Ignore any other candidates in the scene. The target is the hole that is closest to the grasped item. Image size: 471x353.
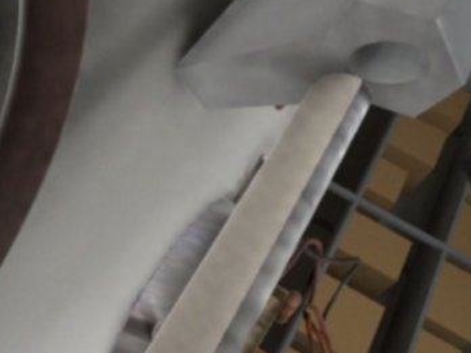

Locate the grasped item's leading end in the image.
(343, 84)
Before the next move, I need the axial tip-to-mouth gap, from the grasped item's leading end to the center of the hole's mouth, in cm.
0.07 cm
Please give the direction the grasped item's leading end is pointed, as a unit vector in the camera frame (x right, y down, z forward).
[0.44, -0.72, 0.54]
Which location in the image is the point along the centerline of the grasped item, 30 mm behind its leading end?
(238, 264)
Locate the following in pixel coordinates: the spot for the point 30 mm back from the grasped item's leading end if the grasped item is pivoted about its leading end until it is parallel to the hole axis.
(235, 263)
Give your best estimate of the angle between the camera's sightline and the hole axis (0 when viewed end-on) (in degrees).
45°
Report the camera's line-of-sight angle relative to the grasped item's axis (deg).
49°
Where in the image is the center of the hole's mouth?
(386, 63)
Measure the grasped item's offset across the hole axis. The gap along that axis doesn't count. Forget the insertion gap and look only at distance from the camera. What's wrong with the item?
Too far from the camera.
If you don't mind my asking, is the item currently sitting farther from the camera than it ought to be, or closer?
farther
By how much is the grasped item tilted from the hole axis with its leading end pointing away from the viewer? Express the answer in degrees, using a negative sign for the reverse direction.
1
